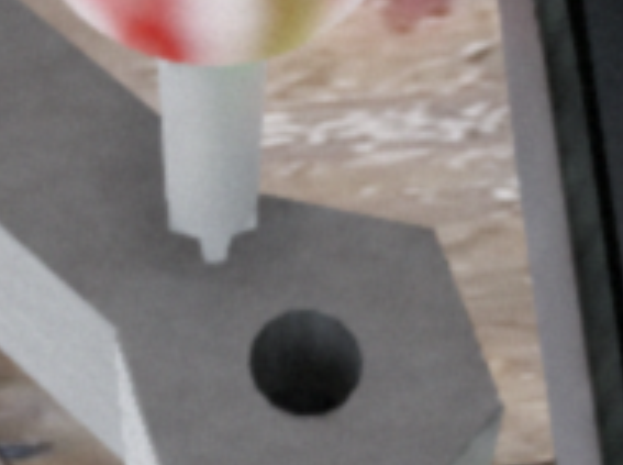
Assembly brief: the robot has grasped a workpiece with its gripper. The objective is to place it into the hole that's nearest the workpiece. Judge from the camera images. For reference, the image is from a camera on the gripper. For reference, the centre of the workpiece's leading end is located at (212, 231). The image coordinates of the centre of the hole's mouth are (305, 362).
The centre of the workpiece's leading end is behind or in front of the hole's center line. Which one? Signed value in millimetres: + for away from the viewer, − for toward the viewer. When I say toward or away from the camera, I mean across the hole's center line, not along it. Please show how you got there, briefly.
Leading end at (212, 231), hole at (305, 362)
Gap along the axis ≈ 1.5 mm
Pushed straight in, it lands at (212, 240)
Its miss has a component of 119.0 px away from the viewer
Scale that way ≈ 13.82 px/mm
Offset = 119.0 / 13.82 = 8.6 mm
So: 8.6

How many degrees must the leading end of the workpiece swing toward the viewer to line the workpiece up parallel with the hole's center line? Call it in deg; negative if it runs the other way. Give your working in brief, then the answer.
If it were straight, the workpiece would be seen about 23° from end-on
It's seen about 12° from end-on
Its tail end leans 23 - 12 = 11° toward the viewer, so its leading end points away from the viewer
So: 11

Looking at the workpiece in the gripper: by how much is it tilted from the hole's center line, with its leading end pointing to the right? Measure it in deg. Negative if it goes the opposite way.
-1
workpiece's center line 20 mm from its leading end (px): (212, 161)
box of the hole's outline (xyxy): [249, 310, 362, 415]
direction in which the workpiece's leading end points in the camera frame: [0.06, 0.34, 0.94]
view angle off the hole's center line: 21°
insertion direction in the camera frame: [0.06, 0.51, 0.86]
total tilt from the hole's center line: 11°
